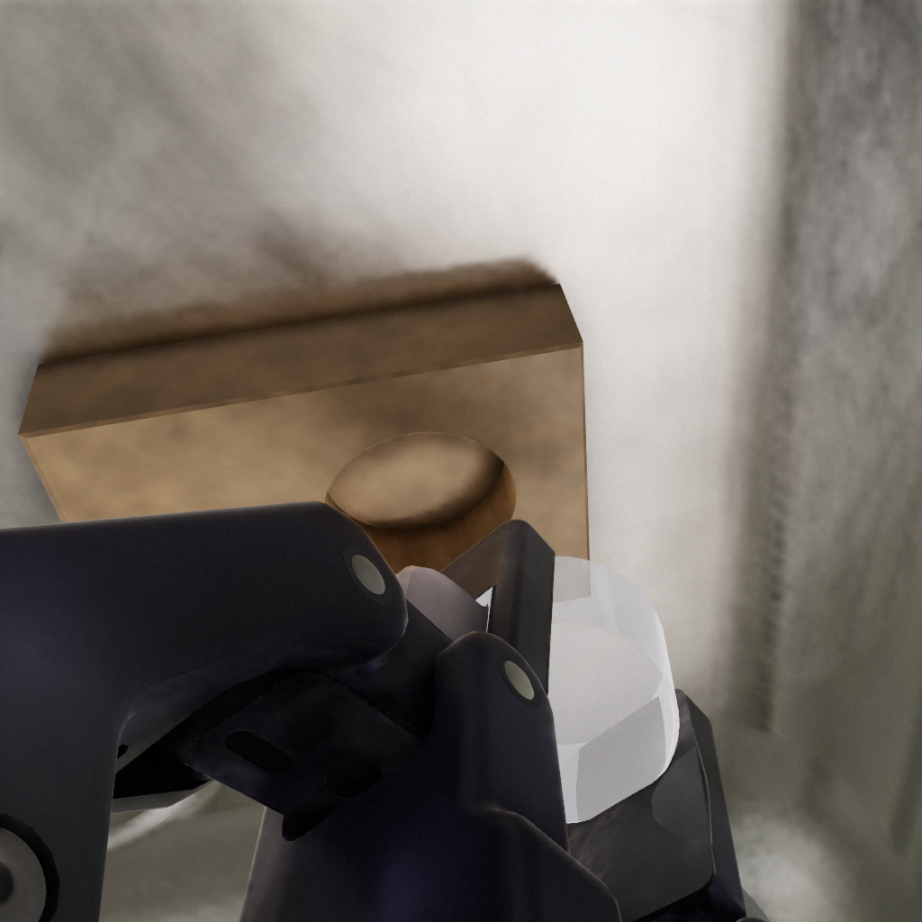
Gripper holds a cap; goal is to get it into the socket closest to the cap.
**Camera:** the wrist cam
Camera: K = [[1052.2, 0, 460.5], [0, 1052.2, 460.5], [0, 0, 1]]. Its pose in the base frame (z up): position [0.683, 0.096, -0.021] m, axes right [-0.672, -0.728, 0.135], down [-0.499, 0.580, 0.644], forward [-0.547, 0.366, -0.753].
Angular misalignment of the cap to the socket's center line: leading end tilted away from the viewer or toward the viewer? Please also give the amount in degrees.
Away, 23 degrees
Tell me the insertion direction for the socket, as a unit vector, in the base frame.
[0.00, 0.00, -1.00]
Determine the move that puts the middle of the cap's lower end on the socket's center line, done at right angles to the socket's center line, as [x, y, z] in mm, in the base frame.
[10.2, 11.7, 0.0]
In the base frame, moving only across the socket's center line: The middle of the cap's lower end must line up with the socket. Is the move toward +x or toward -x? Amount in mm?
+x, 10 mm
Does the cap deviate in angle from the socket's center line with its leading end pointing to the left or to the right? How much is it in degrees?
Right, 9 degrees
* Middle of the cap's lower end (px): (557, 653)
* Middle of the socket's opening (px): (420, 507)
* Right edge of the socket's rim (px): (515, 487)
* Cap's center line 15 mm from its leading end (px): (557, 714)
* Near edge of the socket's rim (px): (402, 434)
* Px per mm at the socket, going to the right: 6.2
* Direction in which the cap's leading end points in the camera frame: [0.09, -0.34, 0.94]
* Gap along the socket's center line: 32 mm
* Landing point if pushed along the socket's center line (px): (516, 496)
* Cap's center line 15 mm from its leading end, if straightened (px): (581, 745)
